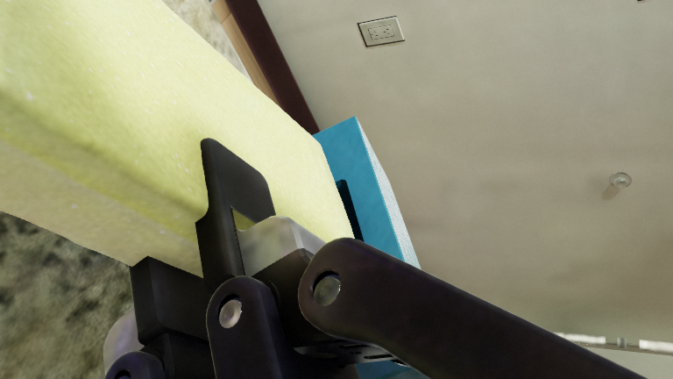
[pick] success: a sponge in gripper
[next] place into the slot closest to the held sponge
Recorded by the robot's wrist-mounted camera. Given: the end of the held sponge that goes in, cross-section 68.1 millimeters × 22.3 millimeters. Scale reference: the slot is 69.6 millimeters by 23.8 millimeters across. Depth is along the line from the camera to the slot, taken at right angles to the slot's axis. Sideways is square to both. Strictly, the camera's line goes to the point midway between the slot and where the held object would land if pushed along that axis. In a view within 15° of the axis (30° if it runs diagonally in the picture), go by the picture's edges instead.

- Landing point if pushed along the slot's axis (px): (336, 258)
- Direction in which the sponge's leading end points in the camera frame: [0.51, 0.42, 0.75]
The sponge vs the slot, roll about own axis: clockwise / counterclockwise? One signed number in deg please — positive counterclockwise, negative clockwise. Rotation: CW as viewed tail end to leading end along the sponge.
0.5
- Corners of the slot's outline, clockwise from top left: (289, 202), (346, 177), (388, 330), (314, 360)
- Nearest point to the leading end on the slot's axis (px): (317, 236)
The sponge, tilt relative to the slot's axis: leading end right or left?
Right
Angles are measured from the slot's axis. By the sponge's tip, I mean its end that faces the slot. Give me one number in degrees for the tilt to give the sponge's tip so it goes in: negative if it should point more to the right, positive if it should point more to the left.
+13.3°
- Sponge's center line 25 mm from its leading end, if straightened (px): (287, 185)
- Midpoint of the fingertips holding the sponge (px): (194, 190)
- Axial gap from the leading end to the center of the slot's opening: 11.5 mm
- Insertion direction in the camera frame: [0.40, 0.65, 0.65]
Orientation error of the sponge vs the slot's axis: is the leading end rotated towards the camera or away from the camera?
Away
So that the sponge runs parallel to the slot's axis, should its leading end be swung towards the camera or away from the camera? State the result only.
Towards
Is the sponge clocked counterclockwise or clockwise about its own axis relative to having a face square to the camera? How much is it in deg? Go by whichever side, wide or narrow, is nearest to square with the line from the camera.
30.9° clockwise
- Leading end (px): (322, 237)
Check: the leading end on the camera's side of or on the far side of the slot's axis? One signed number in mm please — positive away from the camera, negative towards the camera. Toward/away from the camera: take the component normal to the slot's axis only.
-1.4
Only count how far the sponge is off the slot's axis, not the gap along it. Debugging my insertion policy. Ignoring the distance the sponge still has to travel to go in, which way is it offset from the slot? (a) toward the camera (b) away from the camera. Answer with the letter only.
a
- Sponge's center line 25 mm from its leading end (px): (276, 205)
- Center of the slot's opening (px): (332, 257)
